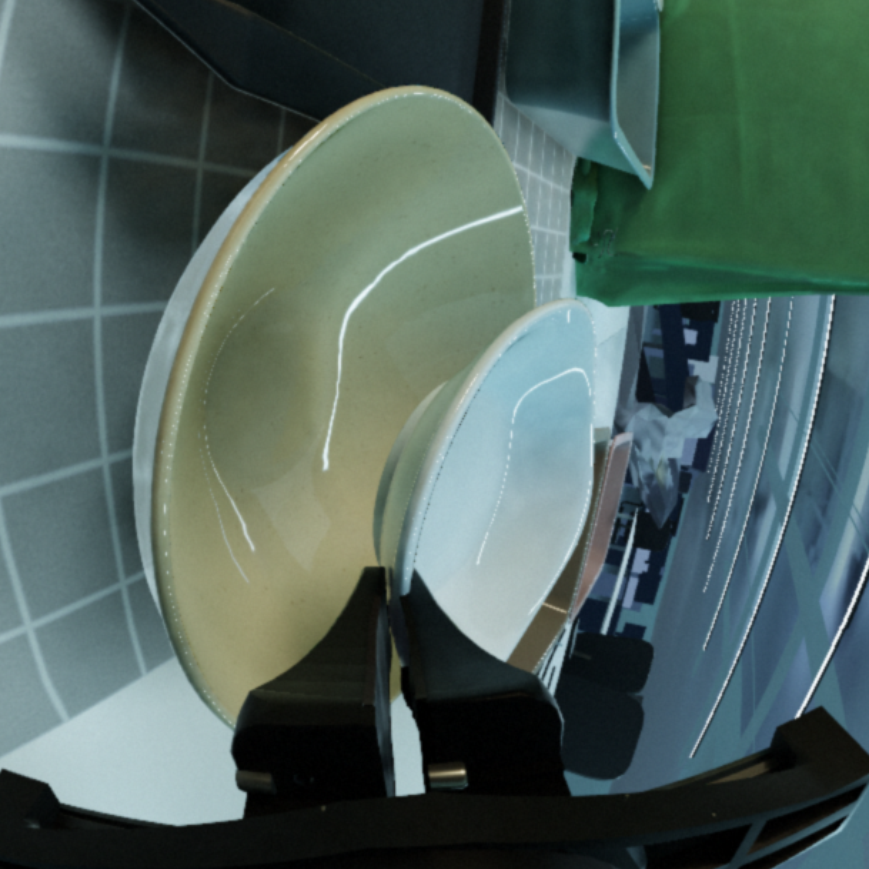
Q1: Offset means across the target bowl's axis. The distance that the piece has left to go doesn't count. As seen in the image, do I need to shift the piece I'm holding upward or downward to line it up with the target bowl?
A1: upward
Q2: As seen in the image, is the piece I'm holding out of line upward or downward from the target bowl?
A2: downward
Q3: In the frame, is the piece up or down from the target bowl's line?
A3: It's down from the line in the frame.
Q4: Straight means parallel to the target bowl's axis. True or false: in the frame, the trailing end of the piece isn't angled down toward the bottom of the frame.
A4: False
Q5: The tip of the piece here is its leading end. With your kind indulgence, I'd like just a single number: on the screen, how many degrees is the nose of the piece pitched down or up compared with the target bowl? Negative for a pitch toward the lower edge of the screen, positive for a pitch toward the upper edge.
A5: +2°
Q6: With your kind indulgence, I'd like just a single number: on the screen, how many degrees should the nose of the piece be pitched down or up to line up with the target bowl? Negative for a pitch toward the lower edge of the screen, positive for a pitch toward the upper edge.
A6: -2°
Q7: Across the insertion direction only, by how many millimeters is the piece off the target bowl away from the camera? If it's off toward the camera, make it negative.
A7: +6 mm
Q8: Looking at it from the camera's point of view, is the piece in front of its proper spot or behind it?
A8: behind
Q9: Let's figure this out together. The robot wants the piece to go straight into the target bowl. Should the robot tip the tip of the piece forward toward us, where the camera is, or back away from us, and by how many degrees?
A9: Forward toward us, 7 degrees.
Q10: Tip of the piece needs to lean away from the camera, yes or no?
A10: No
